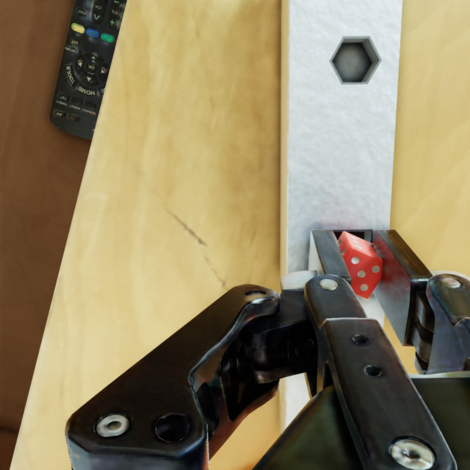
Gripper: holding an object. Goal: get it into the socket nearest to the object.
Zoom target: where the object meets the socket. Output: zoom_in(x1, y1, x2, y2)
zoom_in(290, 200, 390, 300)
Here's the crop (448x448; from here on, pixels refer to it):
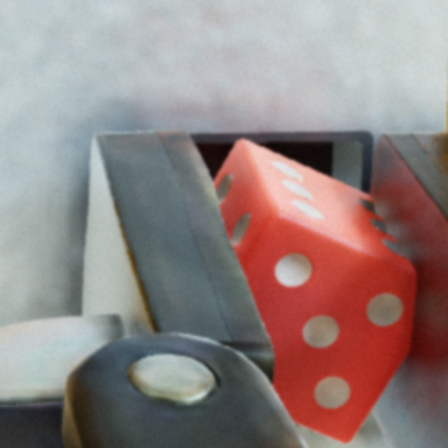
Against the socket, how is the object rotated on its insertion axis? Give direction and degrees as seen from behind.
Clockwise 25°
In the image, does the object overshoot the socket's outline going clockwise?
Yes.
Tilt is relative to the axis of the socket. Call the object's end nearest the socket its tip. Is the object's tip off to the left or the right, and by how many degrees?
The right, 2°
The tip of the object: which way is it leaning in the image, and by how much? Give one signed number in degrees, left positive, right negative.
-2°
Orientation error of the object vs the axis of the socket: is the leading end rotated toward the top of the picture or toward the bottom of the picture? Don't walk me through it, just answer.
Up
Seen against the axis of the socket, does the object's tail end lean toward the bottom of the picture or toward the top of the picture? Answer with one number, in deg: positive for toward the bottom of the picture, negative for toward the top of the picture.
9
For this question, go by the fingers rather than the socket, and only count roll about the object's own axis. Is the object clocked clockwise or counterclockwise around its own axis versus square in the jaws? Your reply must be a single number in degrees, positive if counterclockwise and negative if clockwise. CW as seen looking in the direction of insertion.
-26
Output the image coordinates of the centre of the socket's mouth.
(260, 237)
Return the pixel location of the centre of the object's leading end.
(274, 248)
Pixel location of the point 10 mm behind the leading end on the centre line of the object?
(300, 306)
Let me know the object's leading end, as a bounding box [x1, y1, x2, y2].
[148, 134, 402, 358]
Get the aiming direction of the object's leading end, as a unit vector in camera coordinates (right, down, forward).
[0.03, -0.38, 0.93]
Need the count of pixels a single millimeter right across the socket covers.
12.8
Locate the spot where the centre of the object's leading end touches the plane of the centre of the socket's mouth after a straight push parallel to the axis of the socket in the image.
(265, 237)
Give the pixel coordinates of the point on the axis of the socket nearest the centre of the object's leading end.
(269, 248)
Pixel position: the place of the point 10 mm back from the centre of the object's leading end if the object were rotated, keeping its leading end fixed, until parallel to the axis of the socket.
(306, 286)
